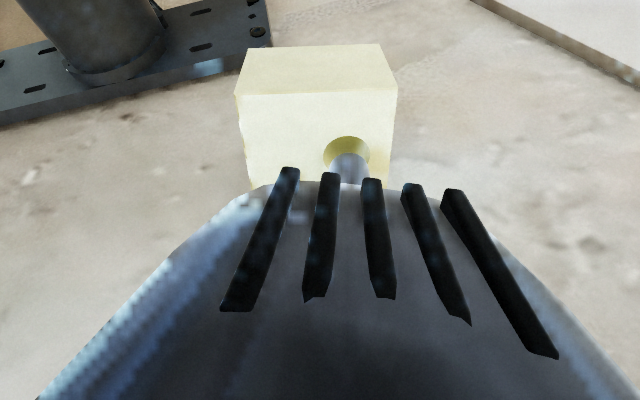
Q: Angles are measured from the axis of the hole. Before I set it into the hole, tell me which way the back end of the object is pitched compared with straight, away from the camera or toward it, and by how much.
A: Toward the camera by 14°

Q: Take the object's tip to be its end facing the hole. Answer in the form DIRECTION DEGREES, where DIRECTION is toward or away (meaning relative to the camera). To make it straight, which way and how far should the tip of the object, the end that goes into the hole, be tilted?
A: toward 14

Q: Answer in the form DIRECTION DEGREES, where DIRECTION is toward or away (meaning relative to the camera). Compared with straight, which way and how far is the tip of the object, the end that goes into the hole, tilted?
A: away 14

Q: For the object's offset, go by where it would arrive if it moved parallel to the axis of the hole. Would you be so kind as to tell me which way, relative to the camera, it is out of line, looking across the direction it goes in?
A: Toward the camera

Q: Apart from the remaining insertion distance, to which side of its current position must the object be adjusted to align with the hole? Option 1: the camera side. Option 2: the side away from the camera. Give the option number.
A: 2

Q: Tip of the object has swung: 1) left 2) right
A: 2

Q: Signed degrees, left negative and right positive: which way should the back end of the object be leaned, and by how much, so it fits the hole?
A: +4°
